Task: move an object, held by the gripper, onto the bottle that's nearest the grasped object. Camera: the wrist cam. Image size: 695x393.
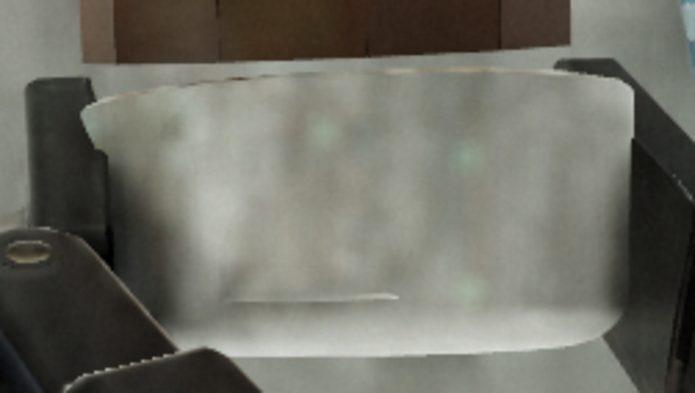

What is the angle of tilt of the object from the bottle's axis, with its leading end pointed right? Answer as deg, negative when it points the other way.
0
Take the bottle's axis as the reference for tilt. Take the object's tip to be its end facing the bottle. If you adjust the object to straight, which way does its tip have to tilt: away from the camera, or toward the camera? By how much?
Toward the camera, 10 degrees
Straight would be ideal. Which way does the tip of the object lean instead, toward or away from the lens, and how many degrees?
Away from the lens, 10°
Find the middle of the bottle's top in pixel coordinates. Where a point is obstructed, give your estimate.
[321, 54]
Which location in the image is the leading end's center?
[348, 103]
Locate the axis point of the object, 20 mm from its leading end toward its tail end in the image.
[355, 302]
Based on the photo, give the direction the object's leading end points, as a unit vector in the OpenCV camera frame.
[-0.02, -1.00, 0.06]
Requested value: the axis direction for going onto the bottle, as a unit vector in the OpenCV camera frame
[-0.04, -0.99, -0.11]
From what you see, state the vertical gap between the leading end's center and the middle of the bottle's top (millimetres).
5.1 mm
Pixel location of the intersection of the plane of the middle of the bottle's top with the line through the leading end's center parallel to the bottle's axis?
[347, 53]
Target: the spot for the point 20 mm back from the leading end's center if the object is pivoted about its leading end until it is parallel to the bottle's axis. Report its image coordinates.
[353, 298]
